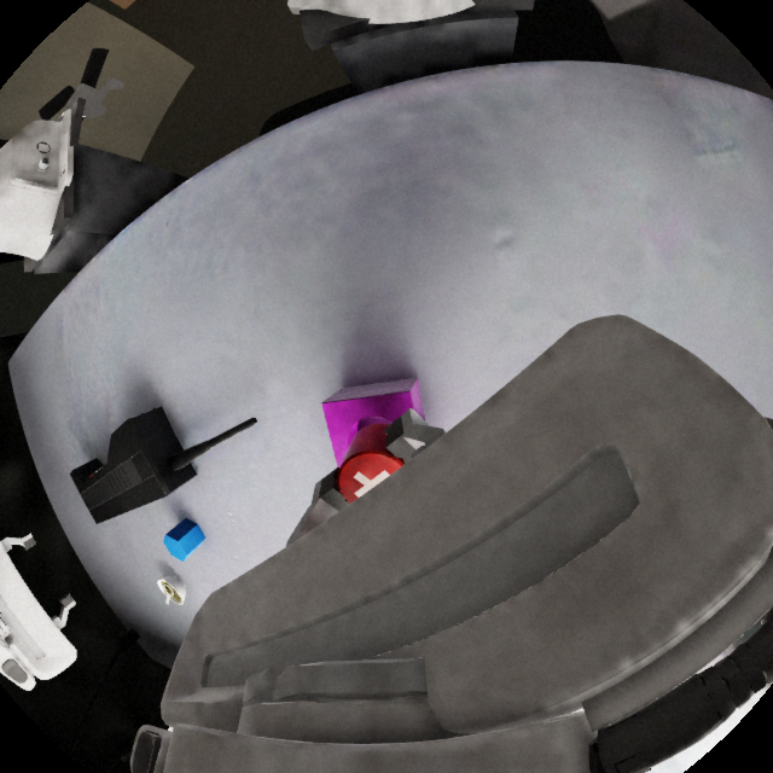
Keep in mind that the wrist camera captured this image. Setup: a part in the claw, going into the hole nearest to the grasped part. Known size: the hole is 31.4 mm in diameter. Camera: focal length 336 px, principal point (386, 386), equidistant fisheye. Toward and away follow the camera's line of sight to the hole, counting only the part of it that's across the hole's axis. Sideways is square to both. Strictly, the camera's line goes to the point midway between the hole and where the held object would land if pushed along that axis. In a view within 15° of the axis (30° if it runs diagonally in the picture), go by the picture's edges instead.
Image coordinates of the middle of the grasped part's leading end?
(381, 451)
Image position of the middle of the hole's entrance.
(375, 444)
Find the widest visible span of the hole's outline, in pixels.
59 px
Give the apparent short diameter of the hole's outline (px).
52 px
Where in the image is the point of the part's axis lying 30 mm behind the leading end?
(374, 483)
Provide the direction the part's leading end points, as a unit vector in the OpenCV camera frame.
[0.09, -0.26, 0.96]
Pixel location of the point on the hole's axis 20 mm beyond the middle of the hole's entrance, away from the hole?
(366, 460)
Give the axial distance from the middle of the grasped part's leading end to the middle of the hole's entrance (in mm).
13 mm
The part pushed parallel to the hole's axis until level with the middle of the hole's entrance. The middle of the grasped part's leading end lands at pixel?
(386, 441)
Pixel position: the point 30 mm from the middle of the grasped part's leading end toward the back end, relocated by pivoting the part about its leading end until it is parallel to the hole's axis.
(365, 481)
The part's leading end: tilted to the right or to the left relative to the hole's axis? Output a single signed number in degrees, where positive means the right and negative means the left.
-7
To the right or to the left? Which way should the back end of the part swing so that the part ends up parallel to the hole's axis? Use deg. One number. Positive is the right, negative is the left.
-7
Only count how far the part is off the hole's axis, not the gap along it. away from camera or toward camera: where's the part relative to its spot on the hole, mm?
toward camera, 4 mm
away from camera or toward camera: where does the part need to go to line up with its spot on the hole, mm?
away from camera, 4 mm
